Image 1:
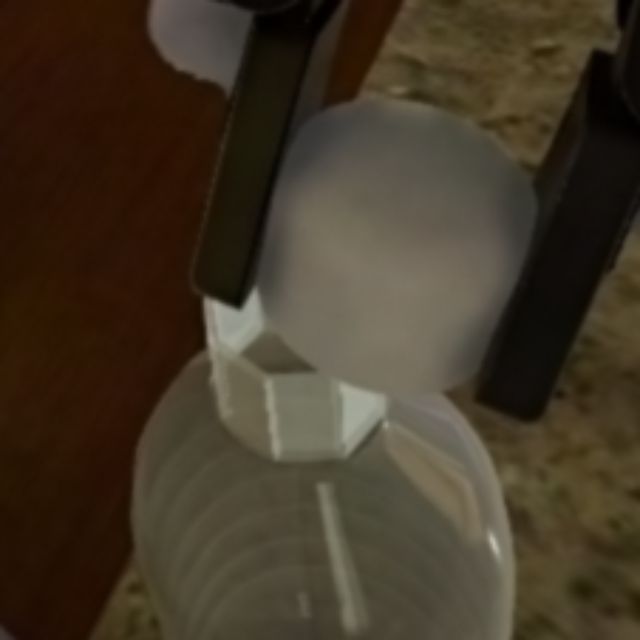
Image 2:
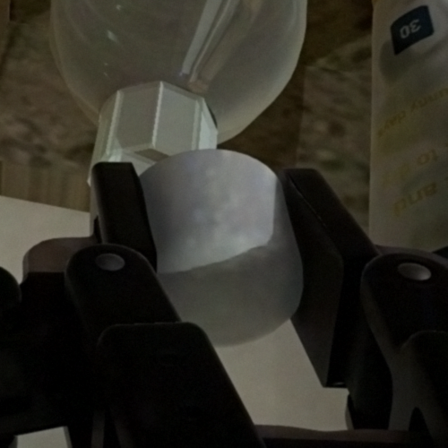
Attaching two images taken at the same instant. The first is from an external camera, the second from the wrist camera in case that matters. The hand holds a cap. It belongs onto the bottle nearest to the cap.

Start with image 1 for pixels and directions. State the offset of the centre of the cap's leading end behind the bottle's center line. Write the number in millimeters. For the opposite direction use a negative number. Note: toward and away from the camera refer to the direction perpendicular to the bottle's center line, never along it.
-1
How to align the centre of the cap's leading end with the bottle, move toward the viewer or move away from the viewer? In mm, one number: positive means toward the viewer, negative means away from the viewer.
-1
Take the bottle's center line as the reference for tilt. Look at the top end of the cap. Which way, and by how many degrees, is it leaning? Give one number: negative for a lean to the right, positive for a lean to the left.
-11°
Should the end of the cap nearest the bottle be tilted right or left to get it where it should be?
right
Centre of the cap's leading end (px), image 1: [373, 291]
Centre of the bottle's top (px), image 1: [289, 308]
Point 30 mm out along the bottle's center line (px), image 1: [273, 147]
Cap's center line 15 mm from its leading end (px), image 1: [398, 214]
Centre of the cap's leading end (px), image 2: [203, 207]
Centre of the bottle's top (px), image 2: [148, 188]
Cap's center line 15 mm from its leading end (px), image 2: [215, 270]
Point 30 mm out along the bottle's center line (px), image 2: [130, 317]
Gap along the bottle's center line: 5 mm
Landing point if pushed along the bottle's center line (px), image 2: [204, 187]
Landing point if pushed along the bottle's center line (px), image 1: [374, 316]
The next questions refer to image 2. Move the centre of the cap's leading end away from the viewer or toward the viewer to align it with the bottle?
Away
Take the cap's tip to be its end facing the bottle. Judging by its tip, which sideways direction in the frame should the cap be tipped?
Right
